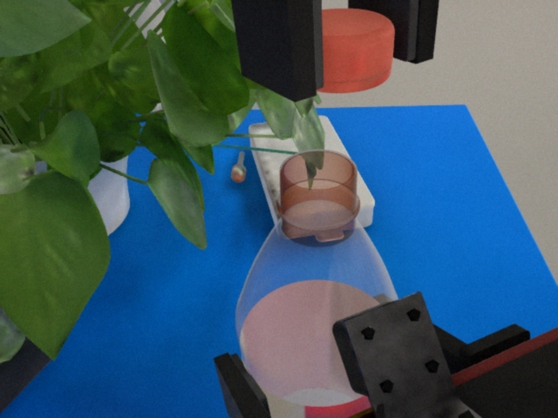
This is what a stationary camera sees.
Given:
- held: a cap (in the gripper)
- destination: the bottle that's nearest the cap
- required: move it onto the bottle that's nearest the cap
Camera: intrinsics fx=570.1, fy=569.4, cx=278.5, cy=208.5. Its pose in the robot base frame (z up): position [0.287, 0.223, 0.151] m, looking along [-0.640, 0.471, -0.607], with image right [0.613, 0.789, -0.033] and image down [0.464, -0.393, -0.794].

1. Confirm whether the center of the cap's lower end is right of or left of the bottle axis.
right
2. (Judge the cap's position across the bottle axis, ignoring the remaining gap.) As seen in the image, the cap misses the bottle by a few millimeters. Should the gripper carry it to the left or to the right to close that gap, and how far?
To the left, 6 mm
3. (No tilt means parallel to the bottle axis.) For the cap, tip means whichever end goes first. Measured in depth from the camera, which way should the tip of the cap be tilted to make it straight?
Away from the camera
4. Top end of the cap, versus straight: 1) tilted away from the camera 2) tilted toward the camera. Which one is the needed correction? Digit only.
2
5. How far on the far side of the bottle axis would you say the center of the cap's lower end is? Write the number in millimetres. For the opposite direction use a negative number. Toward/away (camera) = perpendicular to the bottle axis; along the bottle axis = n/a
+1
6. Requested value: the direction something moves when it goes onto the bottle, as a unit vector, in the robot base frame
[0.00, 0.00, -1.00]
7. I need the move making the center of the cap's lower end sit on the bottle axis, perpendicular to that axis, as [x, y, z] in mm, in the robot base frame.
[-3.4, -4.7, 0.0]
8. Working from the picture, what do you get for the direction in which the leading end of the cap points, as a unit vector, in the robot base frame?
[0.04, -0.01, -1.00]
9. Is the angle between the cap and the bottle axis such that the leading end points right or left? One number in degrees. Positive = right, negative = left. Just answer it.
+0.9
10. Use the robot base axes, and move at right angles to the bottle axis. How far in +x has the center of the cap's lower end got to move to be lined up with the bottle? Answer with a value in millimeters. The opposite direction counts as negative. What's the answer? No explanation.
-3
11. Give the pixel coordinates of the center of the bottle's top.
(318, 169)
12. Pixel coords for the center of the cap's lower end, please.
(339, 73)
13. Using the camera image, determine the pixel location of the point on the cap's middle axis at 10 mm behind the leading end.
(339, 39)
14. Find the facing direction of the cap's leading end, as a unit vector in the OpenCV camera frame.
[0.05, 0.82, 0.57]
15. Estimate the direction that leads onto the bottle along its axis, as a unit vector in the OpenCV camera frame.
[0.03, 0.79, 0.61]
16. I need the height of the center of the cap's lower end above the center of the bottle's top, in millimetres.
33 mm
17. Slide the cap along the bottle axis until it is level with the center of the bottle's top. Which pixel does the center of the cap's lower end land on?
(336, 168)
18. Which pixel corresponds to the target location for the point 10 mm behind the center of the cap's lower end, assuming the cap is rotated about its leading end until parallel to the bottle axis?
(340, 39)
